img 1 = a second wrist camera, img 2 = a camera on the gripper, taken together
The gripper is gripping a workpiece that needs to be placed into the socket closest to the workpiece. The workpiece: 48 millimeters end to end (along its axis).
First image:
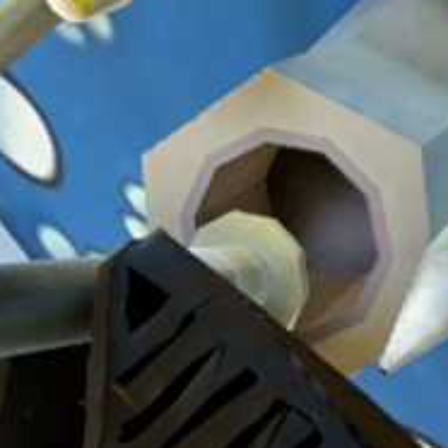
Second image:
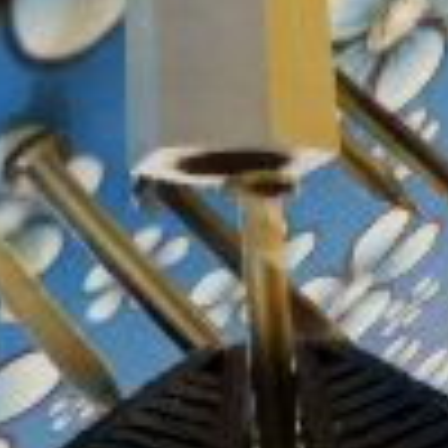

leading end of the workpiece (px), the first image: [255, 277]
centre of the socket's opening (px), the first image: [284, 236]
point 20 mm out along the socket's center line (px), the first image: [193, 300]
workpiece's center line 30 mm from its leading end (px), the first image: [53, 303]
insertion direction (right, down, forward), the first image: [0.36, 0.02, 0.93]
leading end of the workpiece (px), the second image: [257, 171]
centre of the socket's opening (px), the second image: [232, 164]
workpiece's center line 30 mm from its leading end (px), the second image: [277, 438]
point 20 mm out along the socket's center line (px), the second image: [243, 342]
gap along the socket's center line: 1 mm
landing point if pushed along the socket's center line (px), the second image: [256, 159]
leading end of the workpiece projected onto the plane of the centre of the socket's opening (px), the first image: [261, 273]

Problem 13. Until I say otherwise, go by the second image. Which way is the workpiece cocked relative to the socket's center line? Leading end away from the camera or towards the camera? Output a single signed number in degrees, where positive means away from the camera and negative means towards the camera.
-10

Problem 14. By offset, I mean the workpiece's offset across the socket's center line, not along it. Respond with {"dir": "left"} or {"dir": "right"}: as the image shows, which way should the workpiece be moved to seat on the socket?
{"dir": "left"}

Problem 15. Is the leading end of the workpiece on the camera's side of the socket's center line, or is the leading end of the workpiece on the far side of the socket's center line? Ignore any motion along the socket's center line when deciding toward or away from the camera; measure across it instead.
camera's side

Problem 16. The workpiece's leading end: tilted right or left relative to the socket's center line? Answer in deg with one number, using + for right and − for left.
-1

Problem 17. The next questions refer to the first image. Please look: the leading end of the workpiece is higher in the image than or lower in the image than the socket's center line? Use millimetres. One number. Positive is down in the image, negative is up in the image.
3
